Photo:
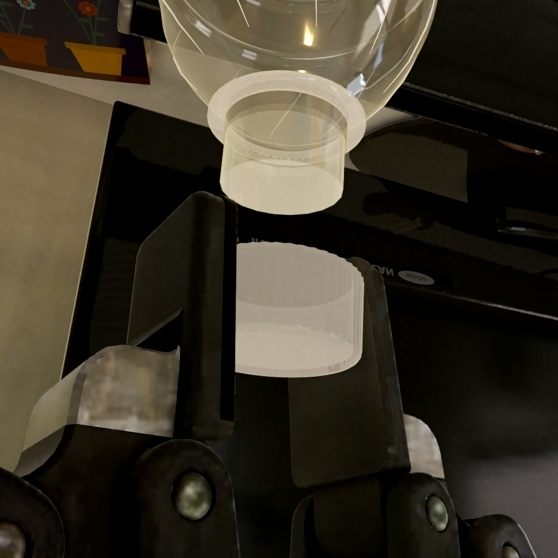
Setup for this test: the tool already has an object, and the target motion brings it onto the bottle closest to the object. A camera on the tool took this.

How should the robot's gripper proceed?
Swing the object's rear end 7° away from the viewer, pivoting on its leading end. Shift the object 0.6 mm to the left and 7.5 mm away from the viewer. Then push it straight on.
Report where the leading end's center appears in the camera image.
(277, 280)
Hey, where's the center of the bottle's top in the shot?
(281, 190)
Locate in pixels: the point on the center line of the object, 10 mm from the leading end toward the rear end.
(273, 336)
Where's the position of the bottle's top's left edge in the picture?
(219, 185)
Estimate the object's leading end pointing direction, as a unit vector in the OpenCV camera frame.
[0.07, -0.91, 0.40]
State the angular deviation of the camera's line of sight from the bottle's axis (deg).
64°
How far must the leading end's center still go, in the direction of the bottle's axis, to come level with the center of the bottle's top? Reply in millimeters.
20.8 mm
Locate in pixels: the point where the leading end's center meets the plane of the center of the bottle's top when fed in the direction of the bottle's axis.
(285, 171)
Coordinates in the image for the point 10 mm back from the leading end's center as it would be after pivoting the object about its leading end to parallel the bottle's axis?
(273, 338)
